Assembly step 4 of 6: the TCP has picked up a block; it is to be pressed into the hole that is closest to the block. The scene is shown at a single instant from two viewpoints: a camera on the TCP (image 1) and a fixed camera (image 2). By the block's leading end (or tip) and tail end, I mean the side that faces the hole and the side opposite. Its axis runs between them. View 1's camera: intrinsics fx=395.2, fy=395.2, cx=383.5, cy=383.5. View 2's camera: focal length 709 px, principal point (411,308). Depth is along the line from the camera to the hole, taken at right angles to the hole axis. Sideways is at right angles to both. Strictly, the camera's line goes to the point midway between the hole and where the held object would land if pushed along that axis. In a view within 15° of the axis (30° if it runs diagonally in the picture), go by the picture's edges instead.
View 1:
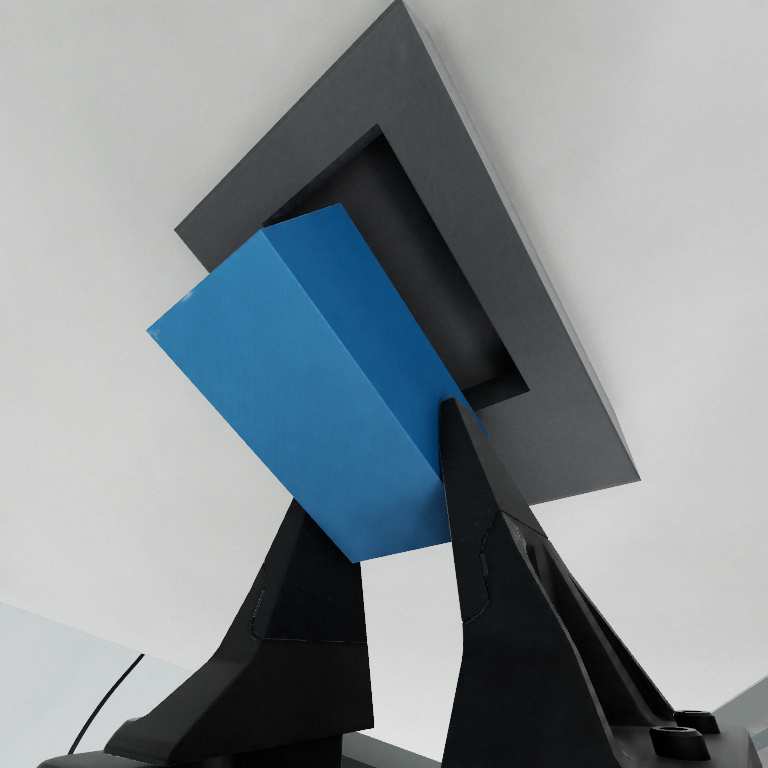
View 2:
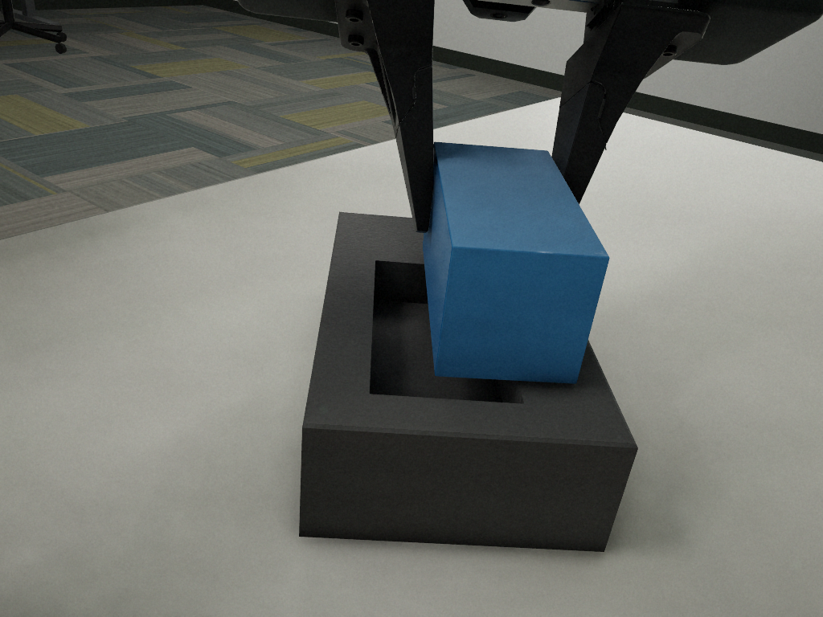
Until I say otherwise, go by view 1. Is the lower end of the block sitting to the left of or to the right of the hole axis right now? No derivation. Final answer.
left

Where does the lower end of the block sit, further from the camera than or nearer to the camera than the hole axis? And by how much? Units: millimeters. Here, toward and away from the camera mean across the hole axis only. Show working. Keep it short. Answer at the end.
View 1: leading end at (368,358), hole at (400,309)
View 2: leading end at (488,305), hole at (438,321)
Let g be the gap along the axis, d the offset away from view 1's camera, and s the offset to the right in view 1
s ≈ -0.9 mm
In view 1 it looks 17.7 mm out along the axis: 0.43 g + 0.9 d + 0.01 s = 17.7
In view 2 it looks 7.3 mm out along the axis: 0.87 g + 0.29 d + 0.4 s = 7.3
Solving: g = 2.7 mm, d = 18.4 mm
Answer: 18.4 mm further

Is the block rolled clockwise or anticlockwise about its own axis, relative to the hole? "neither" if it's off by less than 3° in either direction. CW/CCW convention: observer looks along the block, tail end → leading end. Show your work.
Across its leading end, its midline runs from (288,244) to (434,452)
Matched to the hole, that would run from (289,244) to (433,452)
So it's rolled about 0°
Answer: neither

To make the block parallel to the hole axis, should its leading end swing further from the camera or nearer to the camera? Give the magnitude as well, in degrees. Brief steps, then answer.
If it were straight, the block would be seen about 34° from end-on
It's seen about 32° from end-on
Its tail end leans 34 - 32 = 2° nearer to the camera, so its leading end points further from the camera
Answer: 2° nearer

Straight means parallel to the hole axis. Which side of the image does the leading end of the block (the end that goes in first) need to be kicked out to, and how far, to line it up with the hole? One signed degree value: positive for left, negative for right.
2°

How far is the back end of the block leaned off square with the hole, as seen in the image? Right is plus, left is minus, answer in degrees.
-2°
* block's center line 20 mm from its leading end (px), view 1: (346,391)
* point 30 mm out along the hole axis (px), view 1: (372,359)
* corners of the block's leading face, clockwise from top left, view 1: (244,280), (340,202), (488,433), (388,468)
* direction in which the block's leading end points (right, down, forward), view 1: [0.26, -0.50, 0.83]
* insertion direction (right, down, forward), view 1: [0.25, -0.53, 0.81]
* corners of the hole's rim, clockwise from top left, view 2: (375,260), (487,269), (524,403), (369,393)
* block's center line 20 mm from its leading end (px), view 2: (498,250)
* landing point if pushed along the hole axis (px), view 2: (487,312)
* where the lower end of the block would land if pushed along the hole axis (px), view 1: (371,354)
